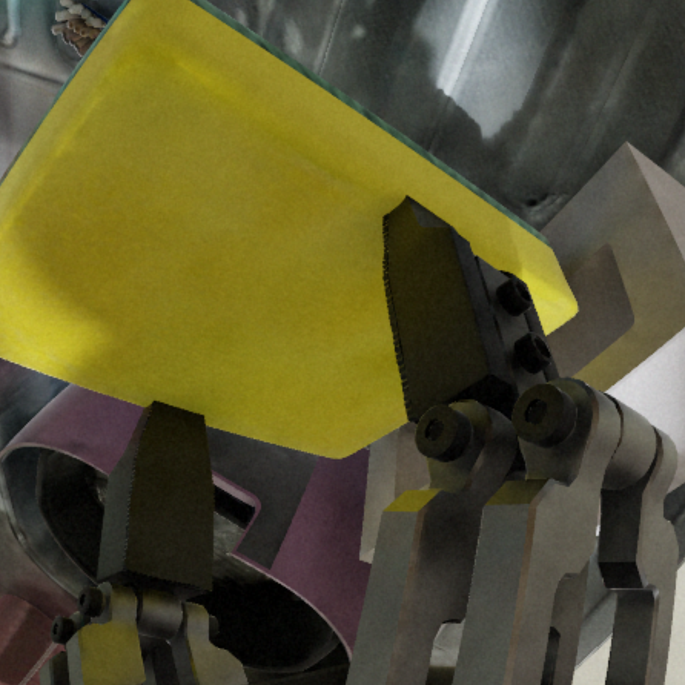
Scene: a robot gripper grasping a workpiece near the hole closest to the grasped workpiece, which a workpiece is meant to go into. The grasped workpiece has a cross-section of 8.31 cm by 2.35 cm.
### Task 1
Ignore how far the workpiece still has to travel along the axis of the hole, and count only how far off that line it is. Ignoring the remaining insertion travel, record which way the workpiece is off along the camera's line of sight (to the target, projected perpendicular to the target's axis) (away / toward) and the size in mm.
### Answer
Away, 13.6 mm
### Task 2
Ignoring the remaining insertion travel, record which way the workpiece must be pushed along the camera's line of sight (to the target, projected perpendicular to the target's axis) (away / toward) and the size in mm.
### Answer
Toward, 13.6 mm
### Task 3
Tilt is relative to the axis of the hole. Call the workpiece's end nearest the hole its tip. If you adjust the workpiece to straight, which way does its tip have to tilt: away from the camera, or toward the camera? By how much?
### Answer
Toward the camera, 21 degrees
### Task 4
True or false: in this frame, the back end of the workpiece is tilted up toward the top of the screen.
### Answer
False
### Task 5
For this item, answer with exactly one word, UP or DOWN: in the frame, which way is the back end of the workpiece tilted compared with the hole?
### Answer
DOWN
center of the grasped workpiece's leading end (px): [441, 360]
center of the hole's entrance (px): [496, 387]
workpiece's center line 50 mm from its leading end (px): [299, 300]
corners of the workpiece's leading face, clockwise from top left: [330, 392], [548, 240], [583, 313], [342, 461]
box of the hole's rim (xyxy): [393, 239, 636, 506]
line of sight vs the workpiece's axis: 42 degrees
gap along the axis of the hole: 10.9 mm
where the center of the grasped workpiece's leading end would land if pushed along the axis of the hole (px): [472, 376]
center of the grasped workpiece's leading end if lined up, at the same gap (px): [463, 371]
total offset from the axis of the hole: 13.6 mm
